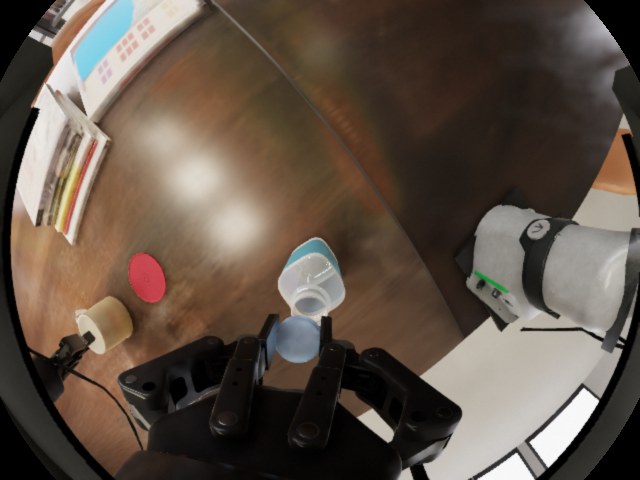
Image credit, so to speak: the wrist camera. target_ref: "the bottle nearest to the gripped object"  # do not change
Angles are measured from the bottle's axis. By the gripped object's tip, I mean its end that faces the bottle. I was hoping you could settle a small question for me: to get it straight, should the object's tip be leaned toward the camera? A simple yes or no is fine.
Yes
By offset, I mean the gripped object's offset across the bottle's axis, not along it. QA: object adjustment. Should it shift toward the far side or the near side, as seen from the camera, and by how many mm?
Near side, 12.6 mm
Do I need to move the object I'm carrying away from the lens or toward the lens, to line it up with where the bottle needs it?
I need to move it toward the lens.
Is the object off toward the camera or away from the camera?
away from the camera
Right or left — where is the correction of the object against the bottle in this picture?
Right
